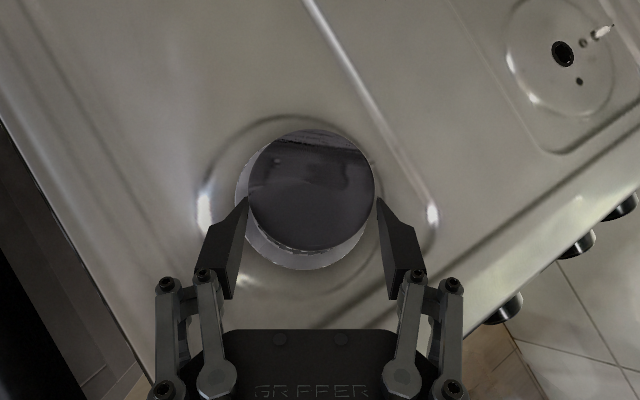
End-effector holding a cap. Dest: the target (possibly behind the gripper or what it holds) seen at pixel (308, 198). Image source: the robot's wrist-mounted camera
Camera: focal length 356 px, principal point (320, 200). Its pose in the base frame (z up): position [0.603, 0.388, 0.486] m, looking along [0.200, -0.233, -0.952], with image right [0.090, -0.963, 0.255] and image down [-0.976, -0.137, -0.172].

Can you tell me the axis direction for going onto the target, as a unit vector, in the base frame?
[0.00, 0.00, -1.00]
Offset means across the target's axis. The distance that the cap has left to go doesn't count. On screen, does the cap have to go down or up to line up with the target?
Down
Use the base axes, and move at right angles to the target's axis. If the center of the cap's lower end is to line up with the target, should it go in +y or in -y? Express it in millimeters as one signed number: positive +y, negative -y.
-1
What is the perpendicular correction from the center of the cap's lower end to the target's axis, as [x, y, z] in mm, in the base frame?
[-3.6, -0.8, 0.0]
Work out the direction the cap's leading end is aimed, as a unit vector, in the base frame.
[-0.13, -0.25, -0.96]
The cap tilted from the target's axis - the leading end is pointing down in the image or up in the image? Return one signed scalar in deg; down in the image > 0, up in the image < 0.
9
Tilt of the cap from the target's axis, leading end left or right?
right
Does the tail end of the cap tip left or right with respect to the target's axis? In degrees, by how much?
left, 14°
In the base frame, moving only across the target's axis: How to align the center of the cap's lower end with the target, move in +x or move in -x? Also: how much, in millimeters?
-x, 4 mm
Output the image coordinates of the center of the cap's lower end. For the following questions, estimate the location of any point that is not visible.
(311, 188)
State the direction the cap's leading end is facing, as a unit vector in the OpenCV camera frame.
[-0.01, 0.32, 0.95]
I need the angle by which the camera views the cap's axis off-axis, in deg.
21°
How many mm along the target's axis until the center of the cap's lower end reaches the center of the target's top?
11 mm
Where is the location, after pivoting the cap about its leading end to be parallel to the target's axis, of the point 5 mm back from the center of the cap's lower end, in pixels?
(314, 186)
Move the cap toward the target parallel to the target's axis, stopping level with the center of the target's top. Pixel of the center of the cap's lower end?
(307, 192)
